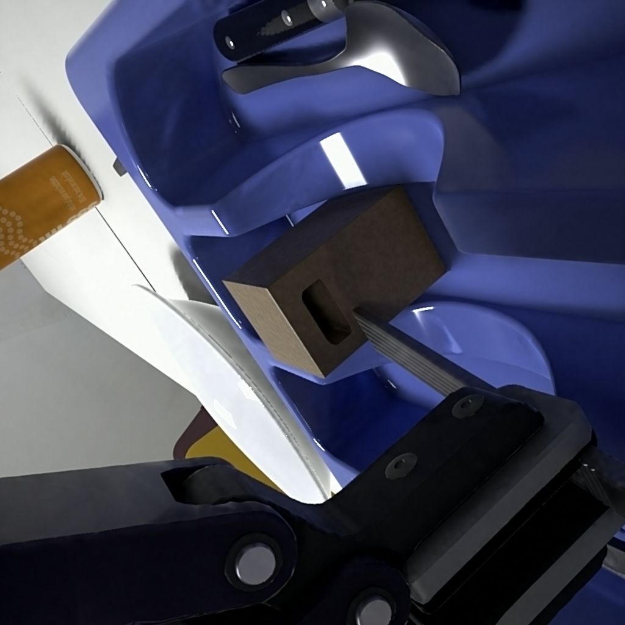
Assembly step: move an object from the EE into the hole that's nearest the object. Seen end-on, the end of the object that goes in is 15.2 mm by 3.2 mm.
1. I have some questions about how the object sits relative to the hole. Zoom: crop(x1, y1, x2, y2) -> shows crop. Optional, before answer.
crop(250, 170, 560, 480)
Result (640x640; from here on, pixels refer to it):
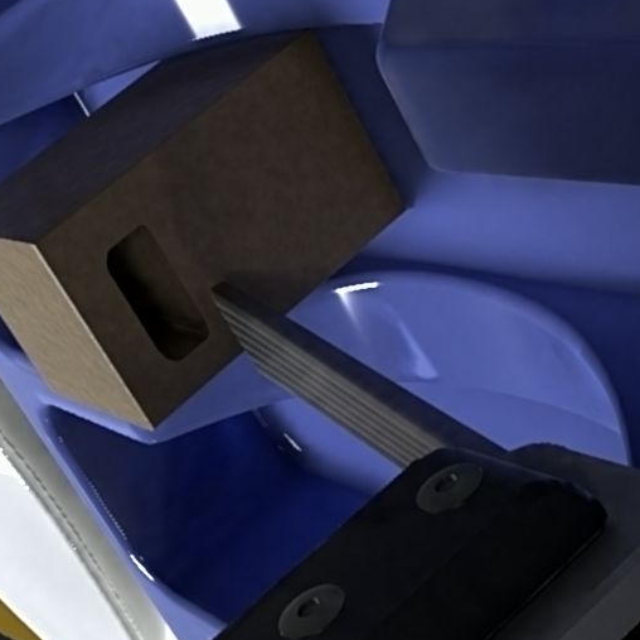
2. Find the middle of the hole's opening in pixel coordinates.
(157, 296)
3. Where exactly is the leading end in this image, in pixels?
(239, 326)
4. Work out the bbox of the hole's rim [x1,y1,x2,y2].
[106, 226, 207, 360]
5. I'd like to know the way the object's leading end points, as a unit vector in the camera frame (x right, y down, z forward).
[-0.24, -0.18, 0.96]
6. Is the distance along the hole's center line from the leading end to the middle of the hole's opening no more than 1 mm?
No
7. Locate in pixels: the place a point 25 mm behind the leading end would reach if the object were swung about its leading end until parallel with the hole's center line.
(342, 350)
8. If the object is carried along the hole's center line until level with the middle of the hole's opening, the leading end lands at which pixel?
(204, 318)
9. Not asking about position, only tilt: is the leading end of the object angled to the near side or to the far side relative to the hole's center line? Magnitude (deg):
12 degrees to the far side
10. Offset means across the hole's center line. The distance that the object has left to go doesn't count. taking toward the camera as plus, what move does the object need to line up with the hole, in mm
+8.6 mm
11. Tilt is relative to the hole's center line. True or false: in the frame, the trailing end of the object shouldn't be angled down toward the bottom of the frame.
True
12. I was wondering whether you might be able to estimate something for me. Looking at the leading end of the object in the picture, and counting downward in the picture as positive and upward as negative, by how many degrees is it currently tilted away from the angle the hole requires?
-7°
